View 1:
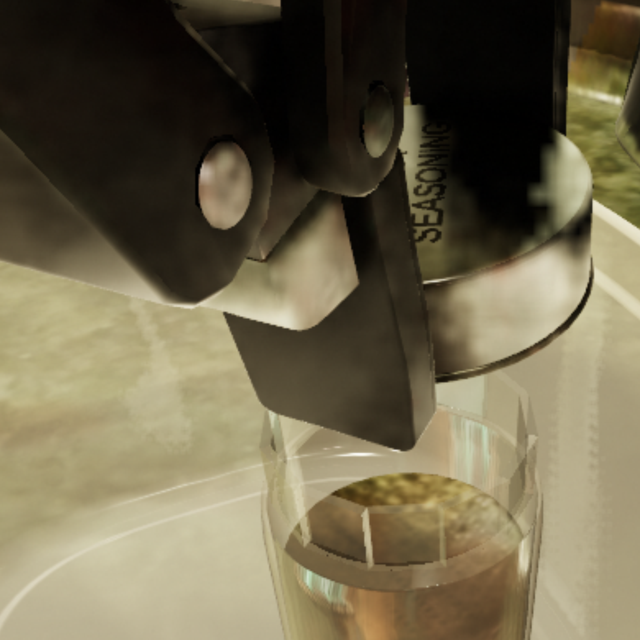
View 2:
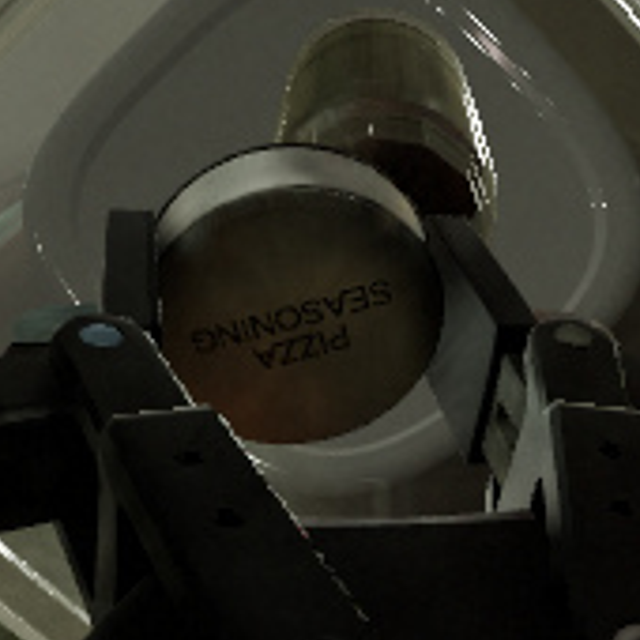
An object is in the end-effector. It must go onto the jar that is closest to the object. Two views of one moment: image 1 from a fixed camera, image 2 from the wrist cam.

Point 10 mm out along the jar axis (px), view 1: (397, 355)
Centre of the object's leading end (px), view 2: (287, 276)

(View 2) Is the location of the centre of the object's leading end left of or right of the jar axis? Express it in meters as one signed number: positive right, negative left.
-0.014
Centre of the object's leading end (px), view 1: (430, 278)
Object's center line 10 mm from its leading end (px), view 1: (421, 213)
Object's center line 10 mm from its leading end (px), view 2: (292, 310)
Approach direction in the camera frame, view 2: [0.21, -0.36, 0.91]
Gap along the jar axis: 0.014 m
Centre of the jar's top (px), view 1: (400, 417)

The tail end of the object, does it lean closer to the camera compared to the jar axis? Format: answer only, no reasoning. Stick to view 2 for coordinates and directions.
No

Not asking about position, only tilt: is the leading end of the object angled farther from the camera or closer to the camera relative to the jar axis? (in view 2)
Closer
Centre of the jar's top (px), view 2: (379, 239)
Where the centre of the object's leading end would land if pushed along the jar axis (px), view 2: (292, 239)

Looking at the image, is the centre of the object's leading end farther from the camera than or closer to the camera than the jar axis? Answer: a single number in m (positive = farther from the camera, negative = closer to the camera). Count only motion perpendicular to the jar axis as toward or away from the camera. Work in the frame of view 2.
0.001
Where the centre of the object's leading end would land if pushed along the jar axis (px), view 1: (431, 361)
